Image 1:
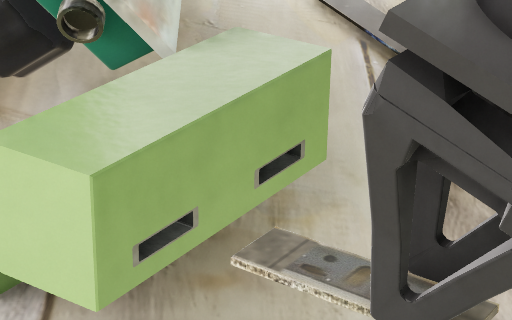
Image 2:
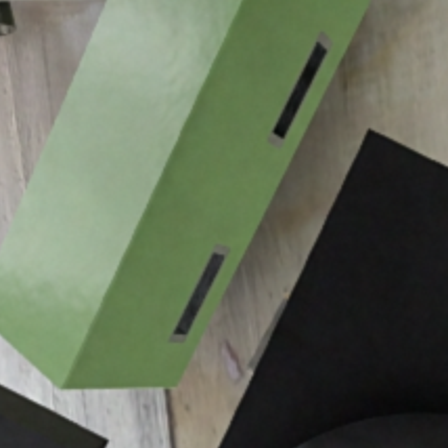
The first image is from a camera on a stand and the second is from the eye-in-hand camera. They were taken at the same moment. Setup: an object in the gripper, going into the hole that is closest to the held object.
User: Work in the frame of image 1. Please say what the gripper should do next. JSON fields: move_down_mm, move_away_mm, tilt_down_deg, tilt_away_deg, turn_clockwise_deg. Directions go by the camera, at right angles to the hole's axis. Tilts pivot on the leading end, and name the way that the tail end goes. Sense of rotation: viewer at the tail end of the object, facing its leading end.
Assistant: {"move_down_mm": 6.8, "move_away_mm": -0.8, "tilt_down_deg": -1, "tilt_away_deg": 0, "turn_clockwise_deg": -1}
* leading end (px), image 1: (253, 244)
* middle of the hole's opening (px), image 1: (166, 235)
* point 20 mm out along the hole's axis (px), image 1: (213, 252)
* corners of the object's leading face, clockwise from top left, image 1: (230, 256), (275, 225), (275, 234), (230, 265)
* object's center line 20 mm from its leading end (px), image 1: (304, 263)
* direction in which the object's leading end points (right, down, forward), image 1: [-0.83, -0.26, 0.49]
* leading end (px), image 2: (267, 332)
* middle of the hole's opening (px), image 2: (199, 294)
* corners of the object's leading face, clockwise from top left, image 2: (285, 292), (291, 294), (250, 369), (244, 369)
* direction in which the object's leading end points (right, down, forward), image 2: [-0.77, -0.51, 0.38]
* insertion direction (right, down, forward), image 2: [-0.77, -0.50, 0.39]
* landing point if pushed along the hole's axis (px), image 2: (195, 280)
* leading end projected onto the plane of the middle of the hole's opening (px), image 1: (174, 217)
